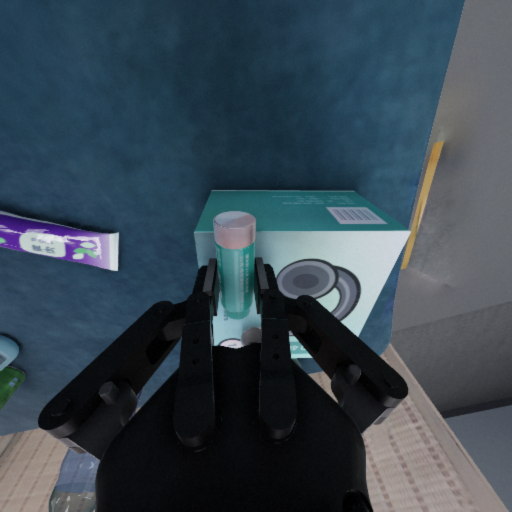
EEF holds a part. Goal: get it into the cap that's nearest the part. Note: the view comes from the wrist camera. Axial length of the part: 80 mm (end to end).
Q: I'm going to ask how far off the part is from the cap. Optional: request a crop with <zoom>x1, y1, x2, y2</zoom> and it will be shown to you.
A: <zoom>160, 210, 320, 370</zoom>
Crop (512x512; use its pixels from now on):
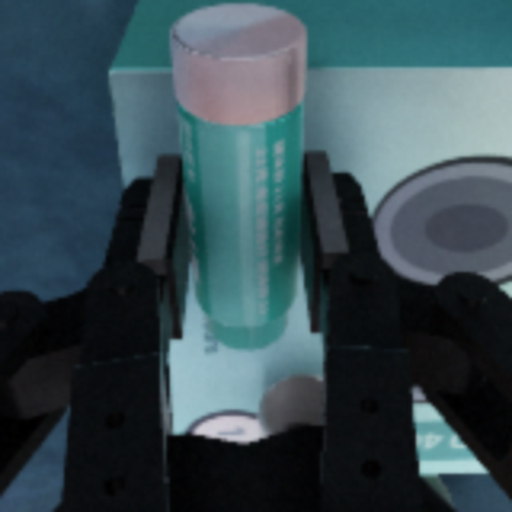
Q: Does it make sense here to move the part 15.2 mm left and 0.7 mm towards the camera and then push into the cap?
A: No. That move goes the wrong way. Shift the part 15.2 mm right and 0.7 mm towards the camera. Then guide it straight in.
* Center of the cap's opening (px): (303, 408)
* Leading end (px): (248, 317)
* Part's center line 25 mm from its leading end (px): (245, 244)
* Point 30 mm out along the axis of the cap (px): (306, 336)
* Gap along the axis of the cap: 36.4 mm
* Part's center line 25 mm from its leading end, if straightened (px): (246, 242)
